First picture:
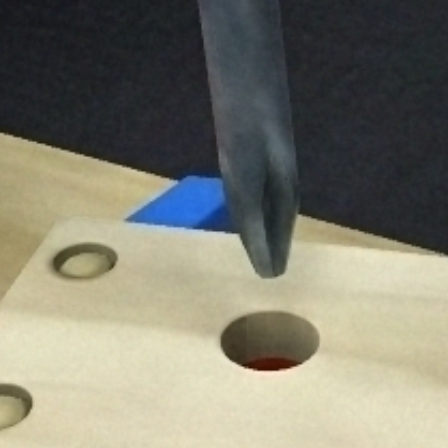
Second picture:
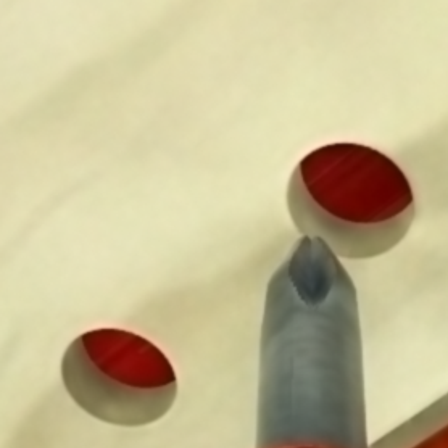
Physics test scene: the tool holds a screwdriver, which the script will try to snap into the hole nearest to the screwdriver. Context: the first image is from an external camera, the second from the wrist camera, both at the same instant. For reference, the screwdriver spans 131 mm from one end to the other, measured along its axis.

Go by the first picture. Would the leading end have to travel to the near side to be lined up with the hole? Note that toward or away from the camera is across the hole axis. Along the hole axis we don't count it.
no

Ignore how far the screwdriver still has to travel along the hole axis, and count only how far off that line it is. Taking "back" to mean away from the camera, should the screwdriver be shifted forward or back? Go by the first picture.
back

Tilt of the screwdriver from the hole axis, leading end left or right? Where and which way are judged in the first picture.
right

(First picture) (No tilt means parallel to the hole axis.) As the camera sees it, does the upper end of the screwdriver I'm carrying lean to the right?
No

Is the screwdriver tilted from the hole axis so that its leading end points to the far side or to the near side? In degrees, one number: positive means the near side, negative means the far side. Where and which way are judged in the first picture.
8

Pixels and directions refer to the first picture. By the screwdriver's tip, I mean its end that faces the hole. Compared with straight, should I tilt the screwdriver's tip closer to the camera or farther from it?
Farther from the camera.

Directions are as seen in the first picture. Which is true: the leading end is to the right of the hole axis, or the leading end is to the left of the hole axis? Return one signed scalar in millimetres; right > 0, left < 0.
0.6
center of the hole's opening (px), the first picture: [270, 339]
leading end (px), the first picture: [271, 273]
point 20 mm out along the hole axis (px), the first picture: [265, 226]
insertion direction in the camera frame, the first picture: [0.03, 0.81, 0.58]
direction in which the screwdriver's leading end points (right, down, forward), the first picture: [0.11, 0.88, 0.46]
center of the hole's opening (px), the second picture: [349, 203]
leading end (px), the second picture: [310, 250]
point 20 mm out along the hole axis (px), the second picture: [323, 288]
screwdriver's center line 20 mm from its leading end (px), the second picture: [310, 350]
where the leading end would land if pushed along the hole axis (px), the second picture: [328, 194]
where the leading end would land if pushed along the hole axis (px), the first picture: [274, 349]
